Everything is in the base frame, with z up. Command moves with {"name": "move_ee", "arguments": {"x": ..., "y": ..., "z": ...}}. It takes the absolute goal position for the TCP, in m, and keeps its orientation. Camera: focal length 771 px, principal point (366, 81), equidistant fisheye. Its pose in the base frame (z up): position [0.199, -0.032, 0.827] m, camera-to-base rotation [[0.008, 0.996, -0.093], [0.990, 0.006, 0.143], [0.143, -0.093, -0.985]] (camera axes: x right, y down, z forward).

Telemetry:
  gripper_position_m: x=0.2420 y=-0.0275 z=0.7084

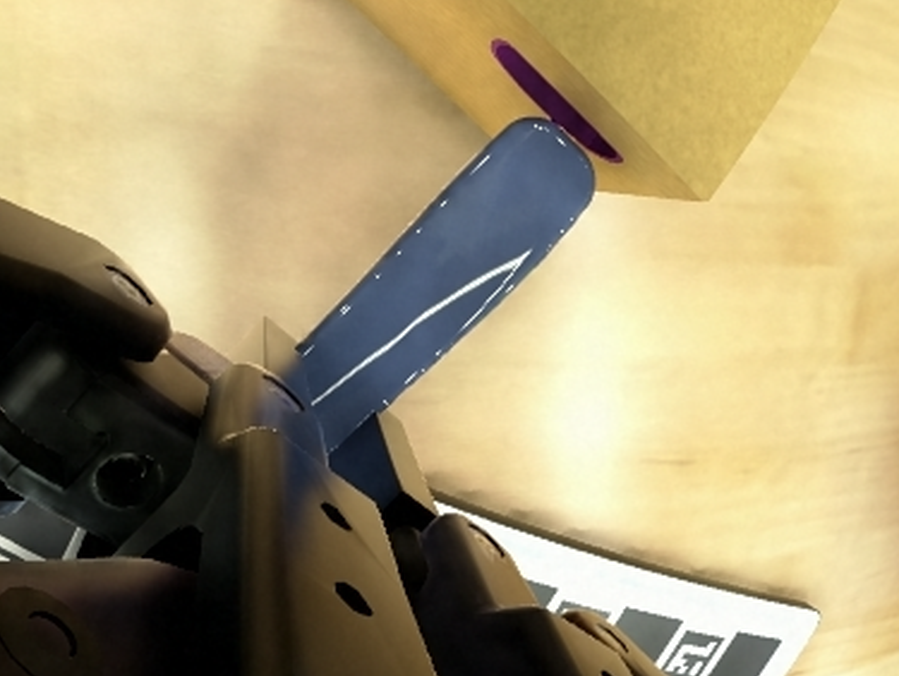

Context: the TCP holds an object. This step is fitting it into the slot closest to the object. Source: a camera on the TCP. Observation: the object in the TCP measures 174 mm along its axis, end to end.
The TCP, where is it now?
x=0.2420 y=-0.0275 z=0.7084
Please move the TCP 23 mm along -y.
{"name": "move_ee", "arguments": {"x": 0.2420, "y": -0.0505, "z": 0.7084}}
